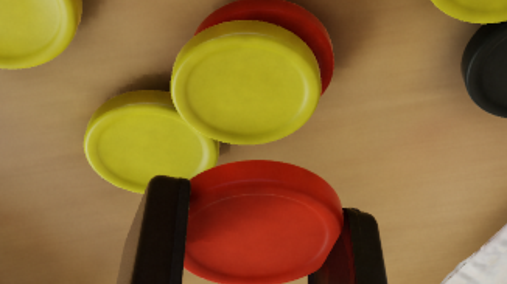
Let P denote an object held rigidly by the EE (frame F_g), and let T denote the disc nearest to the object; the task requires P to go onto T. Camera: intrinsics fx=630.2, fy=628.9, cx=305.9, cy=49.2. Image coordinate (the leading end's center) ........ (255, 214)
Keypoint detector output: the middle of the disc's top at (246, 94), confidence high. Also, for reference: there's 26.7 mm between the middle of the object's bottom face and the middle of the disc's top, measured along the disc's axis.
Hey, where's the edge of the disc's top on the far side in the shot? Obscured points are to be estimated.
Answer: (246, 147)

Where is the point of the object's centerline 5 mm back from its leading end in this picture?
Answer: (255, 238)

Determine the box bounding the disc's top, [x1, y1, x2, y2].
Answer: [170, 34, 321, 146]

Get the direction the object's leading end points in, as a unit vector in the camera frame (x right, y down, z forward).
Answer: [-0.07, -0.63, 0.77]

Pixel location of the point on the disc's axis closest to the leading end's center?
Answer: (244, 195)

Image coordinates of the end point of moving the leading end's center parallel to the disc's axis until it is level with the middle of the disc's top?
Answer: (255, 113)

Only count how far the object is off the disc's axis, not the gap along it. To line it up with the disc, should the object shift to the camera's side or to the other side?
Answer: the camera's side

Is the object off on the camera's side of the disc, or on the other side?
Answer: the other side

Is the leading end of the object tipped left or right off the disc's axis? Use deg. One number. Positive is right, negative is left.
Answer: -0.4

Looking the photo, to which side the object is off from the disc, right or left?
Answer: Right

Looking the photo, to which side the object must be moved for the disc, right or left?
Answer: Left
